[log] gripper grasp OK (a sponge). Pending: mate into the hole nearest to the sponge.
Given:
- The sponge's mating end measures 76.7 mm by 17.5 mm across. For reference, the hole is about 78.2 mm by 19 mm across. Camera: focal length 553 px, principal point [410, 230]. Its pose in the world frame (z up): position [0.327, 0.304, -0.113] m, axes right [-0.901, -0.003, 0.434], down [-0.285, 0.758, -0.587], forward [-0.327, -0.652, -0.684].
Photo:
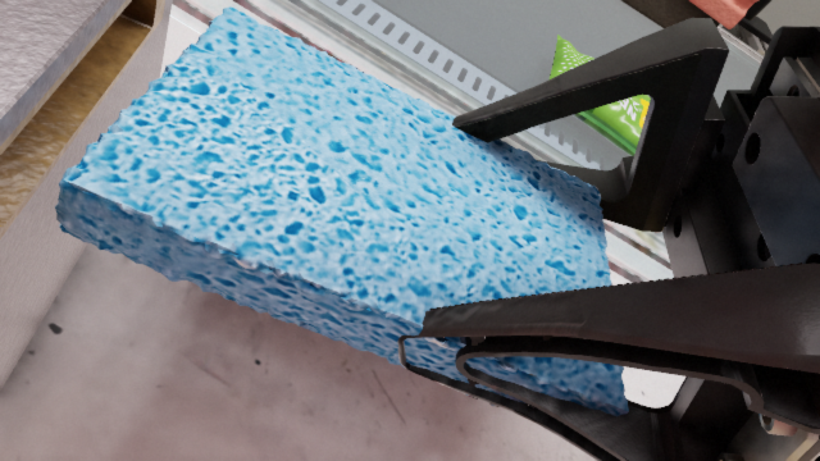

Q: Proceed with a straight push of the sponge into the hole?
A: No. Swing the sponge's tail end 3 degrees up in the image and 6 degrees farther from the camera, pivoting on its leading end. Then guide it straight in.
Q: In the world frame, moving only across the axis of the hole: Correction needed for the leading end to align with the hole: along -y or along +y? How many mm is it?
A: 0.5 mm +y
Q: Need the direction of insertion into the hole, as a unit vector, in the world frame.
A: [1.00, -0.06, 0.00]
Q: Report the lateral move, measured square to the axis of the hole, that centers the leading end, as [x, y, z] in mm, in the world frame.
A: [0.0, 0.5, -0.1]
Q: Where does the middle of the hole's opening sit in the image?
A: [93, 77]
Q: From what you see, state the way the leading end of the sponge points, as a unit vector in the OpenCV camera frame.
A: [-0.90, -0.40, -0.19]
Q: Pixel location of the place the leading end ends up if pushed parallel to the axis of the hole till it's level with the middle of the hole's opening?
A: [95, 75]
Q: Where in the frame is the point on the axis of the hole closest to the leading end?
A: [151, 99]
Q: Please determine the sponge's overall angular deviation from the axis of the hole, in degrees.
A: 7
